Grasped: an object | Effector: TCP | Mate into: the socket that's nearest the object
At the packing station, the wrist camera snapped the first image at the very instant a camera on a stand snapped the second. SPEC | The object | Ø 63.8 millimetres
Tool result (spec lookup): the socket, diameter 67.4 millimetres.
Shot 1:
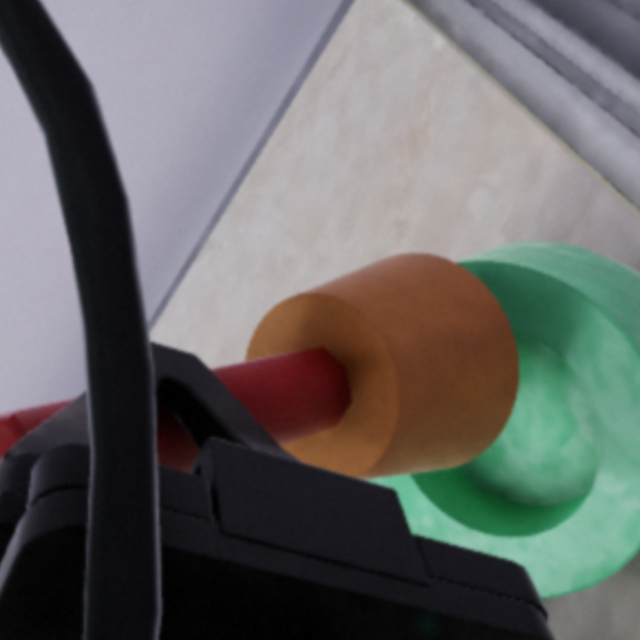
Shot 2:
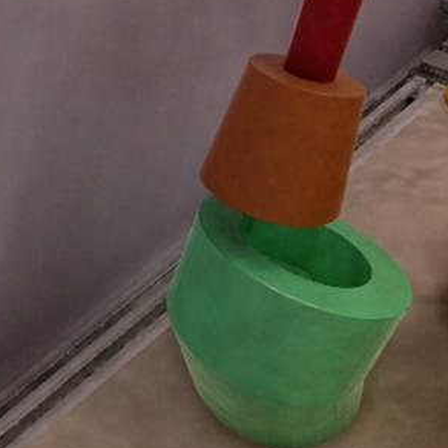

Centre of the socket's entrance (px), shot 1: (491, 431)
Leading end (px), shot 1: (417, 360)
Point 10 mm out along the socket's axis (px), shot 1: (479, 440)
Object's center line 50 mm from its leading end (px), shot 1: (321, 386)
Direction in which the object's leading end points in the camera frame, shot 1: [0.59, -0.02, 0.80]
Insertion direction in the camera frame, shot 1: [0.53, -0.10, 0.84]
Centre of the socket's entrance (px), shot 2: (304, 244)
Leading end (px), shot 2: (269, 187)
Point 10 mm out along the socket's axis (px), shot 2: (313, 226)
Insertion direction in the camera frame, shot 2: [-0.31, 0.84, 0.44]
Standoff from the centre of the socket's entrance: 24.9 mm
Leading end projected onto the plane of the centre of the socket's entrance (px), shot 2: (249, 234)
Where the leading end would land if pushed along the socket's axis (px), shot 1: (450, 343)
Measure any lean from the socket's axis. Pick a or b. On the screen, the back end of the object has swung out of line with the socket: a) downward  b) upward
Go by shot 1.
b
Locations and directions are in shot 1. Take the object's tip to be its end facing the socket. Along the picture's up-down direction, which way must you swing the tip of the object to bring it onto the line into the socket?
Upward
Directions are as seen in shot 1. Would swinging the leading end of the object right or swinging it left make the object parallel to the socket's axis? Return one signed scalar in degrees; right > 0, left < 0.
-5
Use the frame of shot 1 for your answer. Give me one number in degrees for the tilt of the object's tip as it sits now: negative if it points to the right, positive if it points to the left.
-5°
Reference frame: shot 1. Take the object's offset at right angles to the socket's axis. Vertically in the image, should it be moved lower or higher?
Lower
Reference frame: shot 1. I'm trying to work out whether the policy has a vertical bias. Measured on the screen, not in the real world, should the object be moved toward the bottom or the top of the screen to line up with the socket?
Bottom
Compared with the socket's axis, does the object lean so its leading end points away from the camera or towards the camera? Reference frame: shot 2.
Away
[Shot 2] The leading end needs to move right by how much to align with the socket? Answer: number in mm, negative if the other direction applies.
25.1
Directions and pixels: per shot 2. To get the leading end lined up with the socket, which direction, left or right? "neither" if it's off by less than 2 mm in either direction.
Right
